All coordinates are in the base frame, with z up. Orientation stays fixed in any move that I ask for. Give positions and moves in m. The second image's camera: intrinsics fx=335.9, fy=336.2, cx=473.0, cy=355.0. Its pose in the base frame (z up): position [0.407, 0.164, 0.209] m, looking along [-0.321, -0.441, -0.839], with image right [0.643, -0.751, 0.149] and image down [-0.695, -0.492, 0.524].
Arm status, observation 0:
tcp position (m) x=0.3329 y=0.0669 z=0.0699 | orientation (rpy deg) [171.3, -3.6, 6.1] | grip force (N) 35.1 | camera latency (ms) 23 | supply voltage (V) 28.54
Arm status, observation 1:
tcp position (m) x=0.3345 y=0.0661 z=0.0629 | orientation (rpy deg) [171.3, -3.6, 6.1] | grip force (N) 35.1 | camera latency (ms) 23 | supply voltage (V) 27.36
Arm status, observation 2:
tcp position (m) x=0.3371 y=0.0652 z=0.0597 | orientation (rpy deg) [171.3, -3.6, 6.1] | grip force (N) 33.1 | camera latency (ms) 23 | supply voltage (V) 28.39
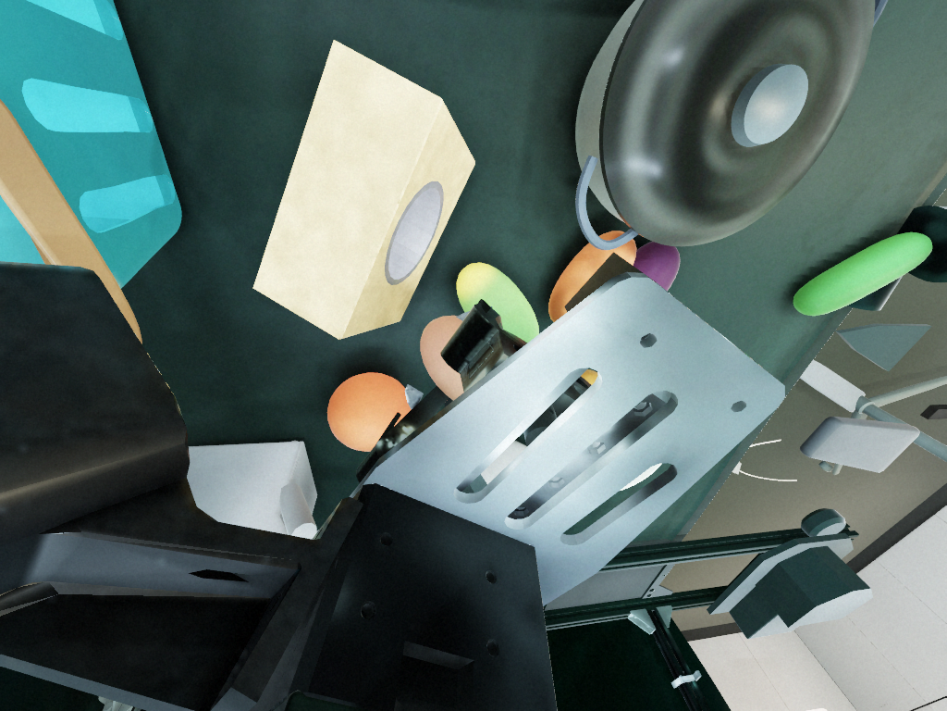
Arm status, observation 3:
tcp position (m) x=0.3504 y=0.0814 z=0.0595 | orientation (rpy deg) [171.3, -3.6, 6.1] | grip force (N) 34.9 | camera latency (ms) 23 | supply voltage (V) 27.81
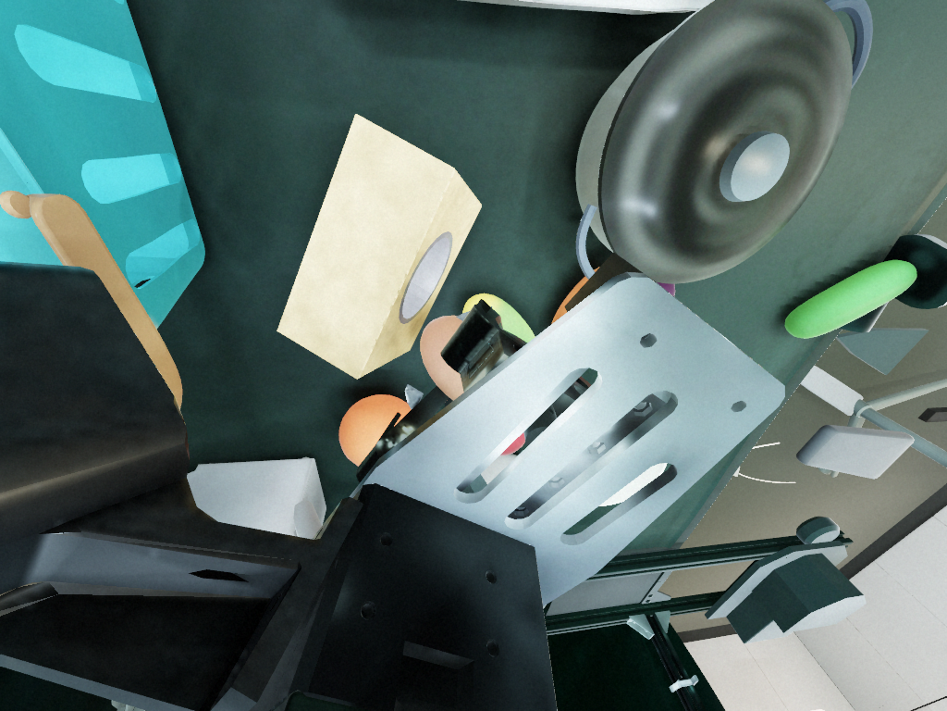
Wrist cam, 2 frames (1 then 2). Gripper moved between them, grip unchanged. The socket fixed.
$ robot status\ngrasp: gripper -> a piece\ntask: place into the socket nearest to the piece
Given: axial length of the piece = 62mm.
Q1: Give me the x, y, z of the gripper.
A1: x=0.3504 y=0.0814 z=0.0595

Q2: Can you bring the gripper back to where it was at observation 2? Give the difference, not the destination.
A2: x=-0.0133 y=-0.0162 z=0.0002
